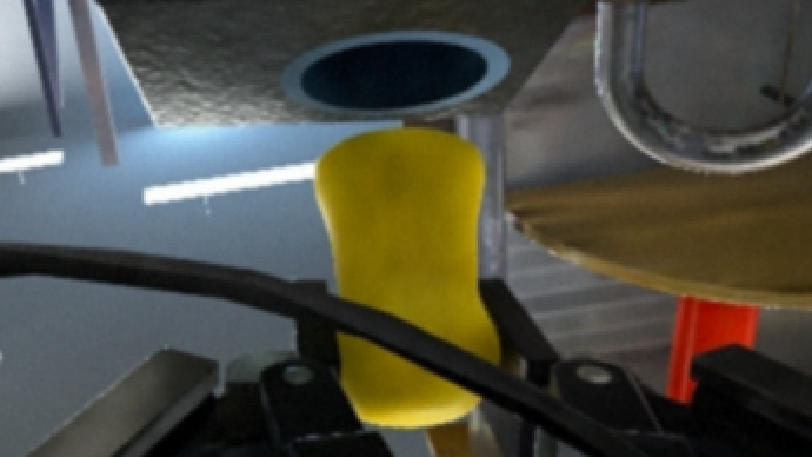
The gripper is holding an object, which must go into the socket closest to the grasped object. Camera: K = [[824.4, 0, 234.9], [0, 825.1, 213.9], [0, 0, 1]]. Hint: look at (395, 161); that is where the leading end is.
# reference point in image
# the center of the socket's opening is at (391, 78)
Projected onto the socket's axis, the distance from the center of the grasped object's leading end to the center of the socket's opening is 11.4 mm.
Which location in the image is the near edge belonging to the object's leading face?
(393, 123)
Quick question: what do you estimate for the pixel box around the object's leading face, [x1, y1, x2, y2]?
[314, 123, 481, 193]
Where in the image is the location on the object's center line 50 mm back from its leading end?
(413, 415)
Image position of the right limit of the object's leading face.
(481, 154)
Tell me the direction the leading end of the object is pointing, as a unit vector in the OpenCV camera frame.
[0.01, -0.93, 0.37]
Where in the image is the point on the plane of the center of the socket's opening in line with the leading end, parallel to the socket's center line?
(392, 107)
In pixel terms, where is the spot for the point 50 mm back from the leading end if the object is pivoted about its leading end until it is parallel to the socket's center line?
(410, 418)
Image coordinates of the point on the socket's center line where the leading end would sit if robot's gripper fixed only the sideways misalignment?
(395, 137)
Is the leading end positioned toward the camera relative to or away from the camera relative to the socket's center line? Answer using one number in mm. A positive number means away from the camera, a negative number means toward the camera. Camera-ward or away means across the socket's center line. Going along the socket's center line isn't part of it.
16.3
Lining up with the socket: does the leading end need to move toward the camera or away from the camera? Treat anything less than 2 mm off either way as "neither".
Toward
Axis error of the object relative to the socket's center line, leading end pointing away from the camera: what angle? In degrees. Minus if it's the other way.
9
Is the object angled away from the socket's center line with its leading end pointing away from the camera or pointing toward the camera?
Away
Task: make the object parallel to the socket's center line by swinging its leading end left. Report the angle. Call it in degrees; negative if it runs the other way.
-1
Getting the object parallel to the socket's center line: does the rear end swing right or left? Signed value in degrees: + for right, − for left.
-1
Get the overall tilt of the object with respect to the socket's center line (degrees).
9 degrees
